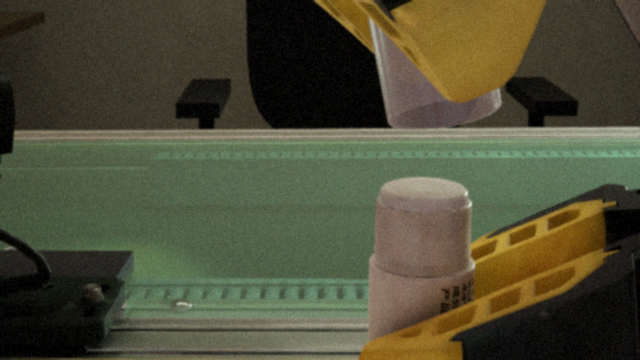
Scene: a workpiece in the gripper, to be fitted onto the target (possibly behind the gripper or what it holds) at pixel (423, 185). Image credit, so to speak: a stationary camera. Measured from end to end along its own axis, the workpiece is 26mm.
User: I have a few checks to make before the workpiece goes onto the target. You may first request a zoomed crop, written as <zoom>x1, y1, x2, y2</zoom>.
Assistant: <zoom>370, 40, 600, 270</zoom>
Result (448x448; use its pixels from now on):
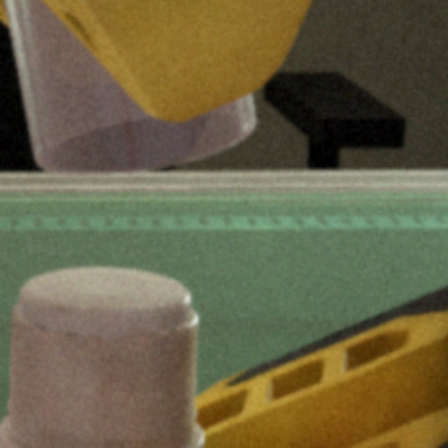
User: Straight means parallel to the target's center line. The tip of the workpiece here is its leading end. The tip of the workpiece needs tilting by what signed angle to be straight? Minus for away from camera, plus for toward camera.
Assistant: +3.9°
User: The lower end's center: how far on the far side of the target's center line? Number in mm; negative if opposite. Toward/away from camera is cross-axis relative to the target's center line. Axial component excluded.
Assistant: -8
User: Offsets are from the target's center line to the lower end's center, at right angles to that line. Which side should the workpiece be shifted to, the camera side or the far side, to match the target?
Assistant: The far side, 8 mm.
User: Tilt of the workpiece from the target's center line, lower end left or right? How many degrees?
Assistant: right, 10.6 deg
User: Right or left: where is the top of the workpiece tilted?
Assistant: left
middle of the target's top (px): (104, 282)
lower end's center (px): (144, 143)
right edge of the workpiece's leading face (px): (256, 124)
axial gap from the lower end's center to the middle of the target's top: 19 mm
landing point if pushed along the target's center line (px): (141, 300)
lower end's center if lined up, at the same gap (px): (107, 129)
